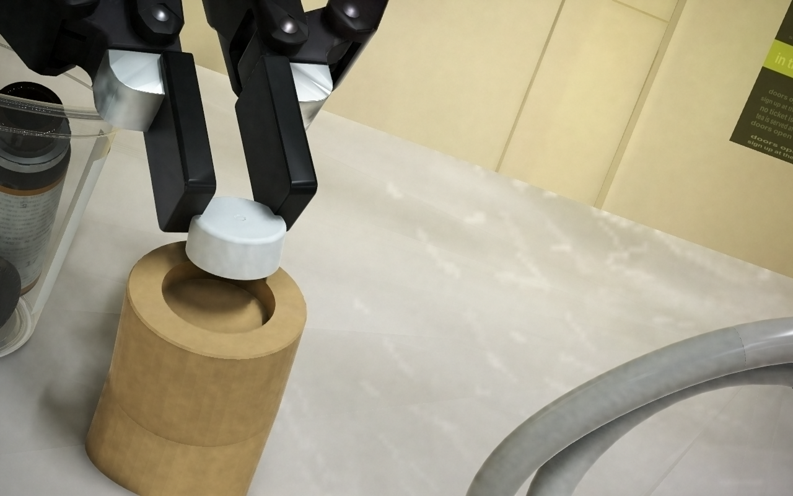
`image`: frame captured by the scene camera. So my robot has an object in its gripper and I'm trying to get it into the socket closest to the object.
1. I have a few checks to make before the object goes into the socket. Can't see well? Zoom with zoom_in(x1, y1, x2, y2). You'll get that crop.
zoom_in(100, 170, 310, 380)
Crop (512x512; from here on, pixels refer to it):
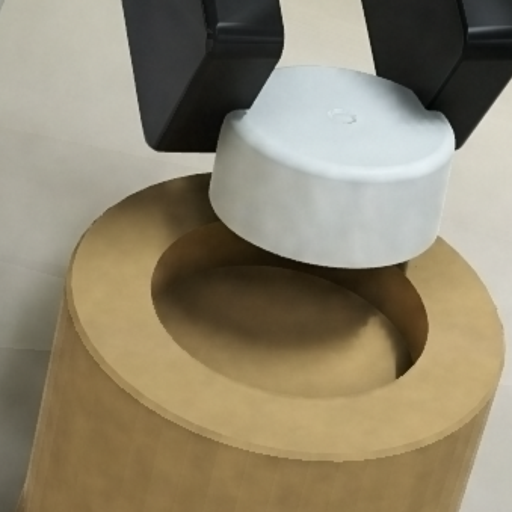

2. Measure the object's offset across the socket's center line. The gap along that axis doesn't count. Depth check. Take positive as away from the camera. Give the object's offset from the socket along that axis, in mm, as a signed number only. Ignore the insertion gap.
+8.4

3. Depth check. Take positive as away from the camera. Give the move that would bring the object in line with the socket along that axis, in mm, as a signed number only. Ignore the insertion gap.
-8.4

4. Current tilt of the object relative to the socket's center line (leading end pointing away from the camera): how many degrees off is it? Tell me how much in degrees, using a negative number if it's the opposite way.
-8

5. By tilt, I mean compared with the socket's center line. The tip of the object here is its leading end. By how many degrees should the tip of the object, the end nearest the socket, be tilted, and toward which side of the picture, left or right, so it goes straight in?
3° to the left

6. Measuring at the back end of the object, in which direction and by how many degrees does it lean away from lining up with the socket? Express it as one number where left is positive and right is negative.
+3°

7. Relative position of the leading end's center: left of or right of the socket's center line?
right
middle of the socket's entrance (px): (291, 304)
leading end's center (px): (324, 209)
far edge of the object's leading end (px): (338, 157)
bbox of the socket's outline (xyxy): [150, 217, 427, 397]
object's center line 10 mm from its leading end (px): (342, 116)
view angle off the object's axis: 61°
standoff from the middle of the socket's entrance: 5.4 mm
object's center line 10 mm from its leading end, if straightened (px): (346, 124)
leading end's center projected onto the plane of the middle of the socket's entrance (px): (313, 253)
